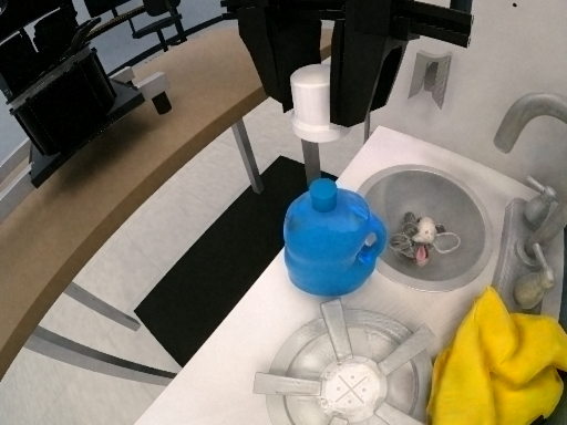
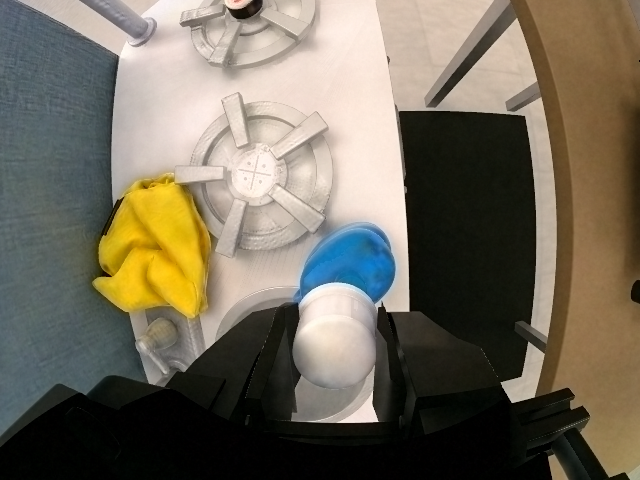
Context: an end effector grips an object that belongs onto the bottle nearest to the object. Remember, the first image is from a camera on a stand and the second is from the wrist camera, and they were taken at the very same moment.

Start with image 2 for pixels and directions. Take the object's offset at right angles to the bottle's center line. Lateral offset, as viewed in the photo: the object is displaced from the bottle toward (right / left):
Left

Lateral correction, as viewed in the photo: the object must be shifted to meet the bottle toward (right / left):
Right

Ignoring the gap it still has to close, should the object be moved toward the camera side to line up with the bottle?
No

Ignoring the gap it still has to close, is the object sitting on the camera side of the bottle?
Yes

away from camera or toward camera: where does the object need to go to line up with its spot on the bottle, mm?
away from camera, 3.1 mm

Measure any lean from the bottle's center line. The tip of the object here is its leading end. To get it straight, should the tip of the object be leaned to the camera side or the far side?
Lean it 2.1° to the camera side.

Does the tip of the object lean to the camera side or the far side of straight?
It leans to the far side, by 2.1°.
